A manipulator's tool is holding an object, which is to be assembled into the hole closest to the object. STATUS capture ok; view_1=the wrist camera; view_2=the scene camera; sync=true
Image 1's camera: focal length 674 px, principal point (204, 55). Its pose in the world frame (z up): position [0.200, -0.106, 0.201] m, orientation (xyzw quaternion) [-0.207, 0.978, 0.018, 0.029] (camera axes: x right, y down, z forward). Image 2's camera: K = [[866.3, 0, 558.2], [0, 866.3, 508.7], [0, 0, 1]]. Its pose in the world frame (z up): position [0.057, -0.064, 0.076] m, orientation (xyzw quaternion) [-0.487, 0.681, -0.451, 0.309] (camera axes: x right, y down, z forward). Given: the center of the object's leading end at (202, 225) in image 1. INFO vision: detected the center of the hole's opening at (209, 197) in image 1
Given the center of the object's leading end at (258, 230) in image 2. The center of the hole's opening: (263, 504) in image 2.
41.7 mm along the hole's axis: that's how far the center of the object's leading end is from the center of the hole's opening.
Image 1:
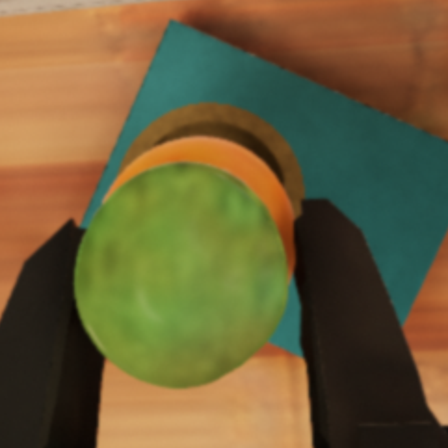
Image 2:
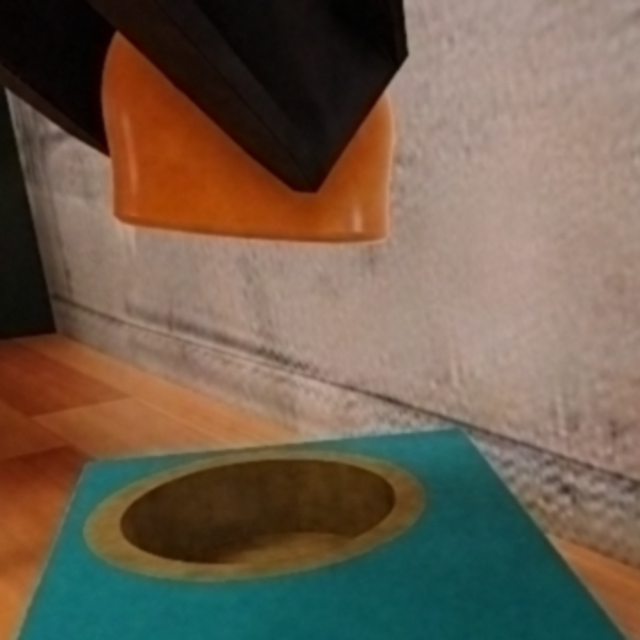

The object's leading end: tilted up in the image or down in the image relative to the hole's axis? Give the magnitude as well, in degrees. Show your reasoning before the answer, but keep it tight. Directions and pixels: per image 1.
Leading end at (202, 225)
30 mm back along its center line: (189, 257)
If it were straight, that would be at (189, 275)
The difference has a component of 18.0 px up in the image
At about 6.09 px/mm, that's 18.0 / 6.09 = 3.0 mm
Its rear end leans asin(3.0 / 30) = 6° that way, so its leading end points down in the image
So: Down, 6°
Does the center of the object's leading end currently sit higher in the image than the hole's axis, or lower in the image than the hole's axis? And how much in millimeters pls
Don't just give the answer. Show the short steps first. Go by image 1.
Leading end at (202, 225), hole at (209, 197)
Gap along the axis ≈ 41.7 mm
Pushed straight in, it lands at (212, 183)
Its miss has a component of 14.7 px up in the image
Scale that way ≈ 3.7 px/mm
Offset = 14.7 / 3.7 = 4.0 mm
So: Higher, 4.0 mm
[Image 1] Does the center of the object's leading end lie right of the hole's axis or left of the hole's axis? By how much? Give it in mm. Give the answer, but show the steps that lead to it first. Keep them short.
Leading end at (202, 225), hole at (209, 197)
Gap along the axis ≈ 41.7 mm
Pushed straight in, it lands at (212, 183)
Its miss has a component of 3.4 px right
Scale that way ≈ 3.71 px/mm
Offset = 3.4 / 3.71 = 0.9 mm
So: Right, 0.9 mm
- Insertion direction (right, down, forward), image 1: [0.06, -0.02, 1.00]
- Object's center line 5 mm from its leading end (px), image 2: (257, 193)
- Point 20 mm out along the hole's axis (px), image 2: (248, 382)
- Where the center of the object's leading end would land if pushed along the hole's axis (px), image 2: (289, 499)
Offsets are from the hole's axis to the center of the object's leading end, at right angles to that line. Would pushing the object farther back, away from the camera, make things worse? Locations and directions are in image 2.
Yes
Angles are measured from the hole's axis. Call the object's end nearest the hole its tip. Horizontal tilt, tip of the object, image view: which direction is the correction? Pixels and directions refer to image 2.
Right
